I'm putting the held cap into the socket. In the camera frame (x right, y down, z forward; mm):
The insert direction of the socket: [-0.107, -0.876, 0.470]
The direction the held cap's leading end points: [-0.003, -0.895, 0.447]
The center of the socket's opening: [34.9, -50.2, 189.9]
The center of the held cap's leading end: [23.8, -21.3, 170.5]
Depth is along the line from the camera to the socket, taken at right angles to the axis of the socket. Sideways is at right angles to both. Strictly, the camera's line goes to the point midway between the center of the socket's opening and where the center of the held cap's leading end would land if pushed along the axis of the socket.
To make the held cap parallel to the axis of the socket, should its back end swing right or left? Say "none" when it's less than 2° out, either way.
Right
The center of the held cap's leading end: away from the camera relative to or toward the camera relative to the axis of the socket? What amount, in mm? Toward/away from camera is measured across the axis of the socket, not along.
Toward, 7 mm
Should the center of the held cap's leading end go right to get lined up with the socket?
Yes
